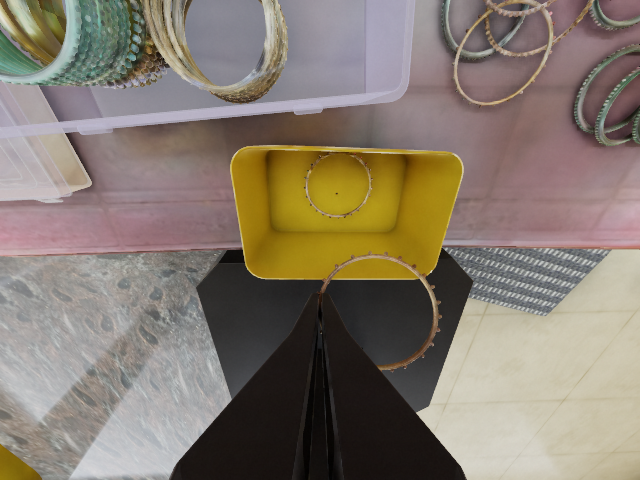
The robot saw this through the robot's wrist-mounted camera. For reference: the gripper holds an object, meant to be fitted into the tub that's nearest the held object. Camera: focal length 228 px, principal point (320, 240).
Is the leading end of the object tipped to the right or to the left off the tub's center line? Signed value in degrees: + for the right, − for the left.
4.1
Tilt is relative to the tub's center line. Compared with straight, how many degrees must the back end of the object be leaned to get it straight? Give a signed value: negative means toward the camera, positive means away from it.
+26.8°
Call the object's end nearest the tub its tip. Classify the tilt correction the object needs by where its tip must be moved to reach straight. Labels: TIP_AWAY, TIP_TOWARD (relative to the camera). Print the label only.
TIP_TOWARD
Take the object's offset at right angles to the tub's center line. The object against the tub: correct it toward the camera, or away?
toward the camera
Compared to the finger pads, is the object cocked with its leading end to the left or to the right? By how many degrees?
Can't tell exactly from this view: somewhere between 23.0 degrees left and 20.0 degrees right. I'd look again from closer, or from another side.
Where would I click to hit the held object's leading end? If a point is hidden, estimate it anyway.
(374, 311)
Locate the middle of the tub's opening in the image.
(344, 222)
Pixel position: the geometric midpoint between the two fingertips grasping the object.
(320, 302)
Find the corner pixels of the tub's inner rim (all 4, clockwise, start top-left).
(230, 148), (467, 154), (430, 278), (248, 277)
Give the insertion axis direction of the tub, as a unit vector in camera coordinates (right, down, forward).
[-0.02, -0.45, 0.89]
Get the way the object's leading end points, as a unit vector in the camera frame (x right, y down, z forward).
[0.19, -0.05, 0.98]
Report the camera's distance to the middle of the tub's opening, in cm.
13.8 cm
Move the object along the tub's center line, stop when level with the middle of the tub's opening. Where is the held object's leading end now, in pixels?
(358, 260)
